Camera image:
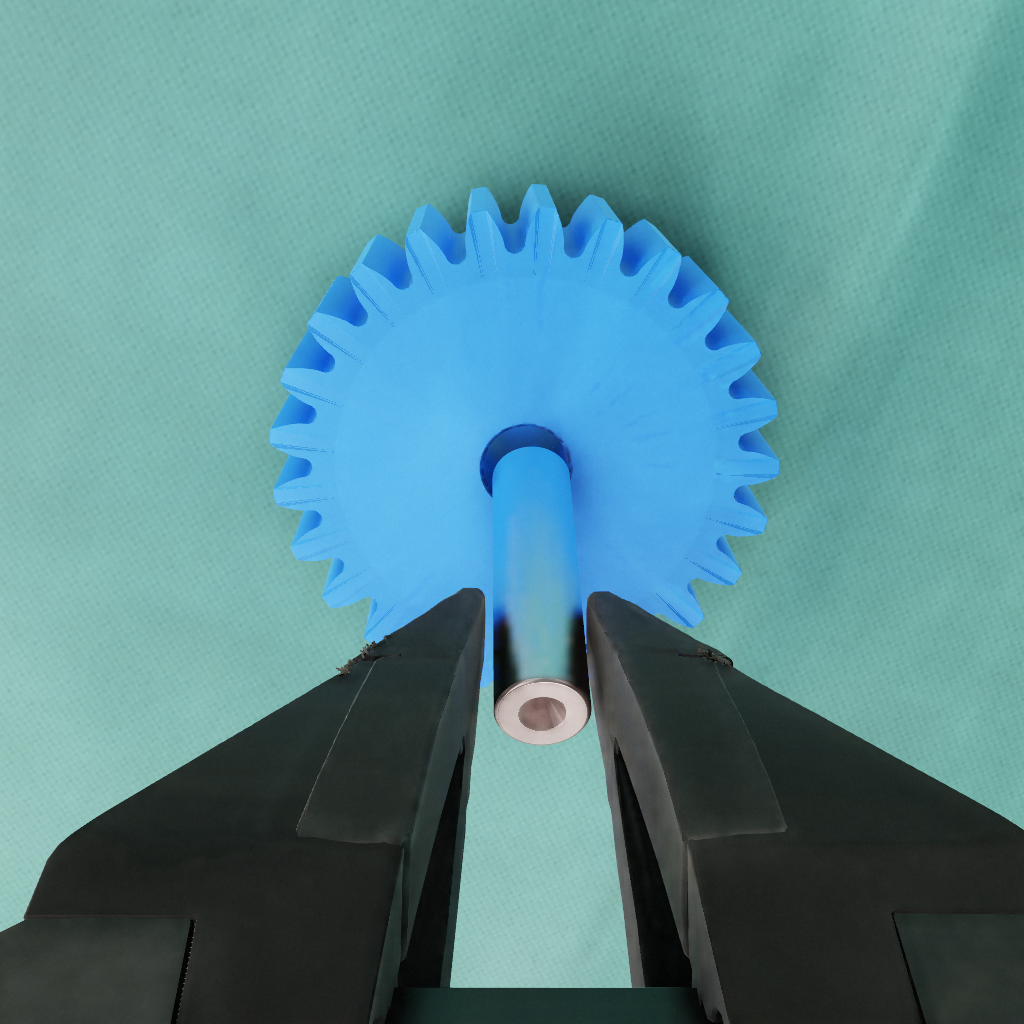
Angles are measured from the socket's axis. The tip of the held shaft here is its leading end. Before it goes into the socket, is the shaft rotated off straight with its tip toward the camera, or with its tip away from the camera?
It's rotated with its tip toward the camera.
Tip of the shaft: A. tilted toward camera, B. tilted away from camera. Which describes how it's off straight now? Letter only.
A
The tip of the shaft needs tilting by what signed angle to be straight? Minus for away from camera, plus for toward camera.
-15.4°
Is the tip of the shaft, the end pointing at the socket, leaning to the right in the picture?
Yes
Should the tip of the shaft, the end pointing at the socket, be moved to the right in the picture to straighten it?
No
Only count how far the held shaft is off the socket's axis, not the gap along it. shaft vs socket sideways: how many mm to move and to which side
0.6 mm, left
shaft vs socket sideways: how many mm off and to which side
0.6 mm, right
